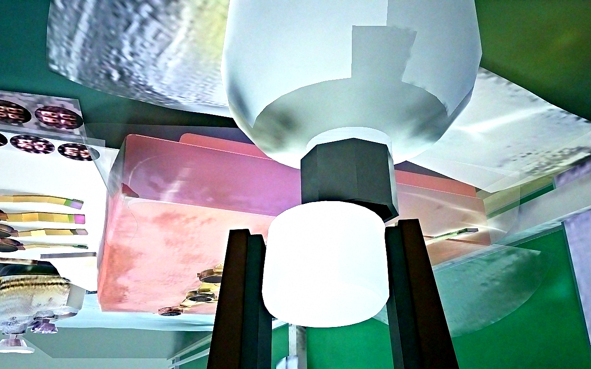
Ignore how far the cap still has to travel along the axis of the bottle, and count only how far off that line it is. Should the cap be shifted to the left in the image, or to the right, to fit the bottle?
It should be shifted to the right.
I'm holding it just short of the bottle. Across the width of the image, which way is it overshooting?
To the left.
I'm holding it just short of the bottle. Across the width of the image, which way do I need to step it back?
To the right.
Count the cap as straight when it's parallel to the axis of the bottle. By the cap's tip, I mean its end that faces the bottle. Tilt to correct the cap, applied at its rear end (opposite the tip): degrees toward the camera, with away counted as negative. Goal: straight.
-13.6°
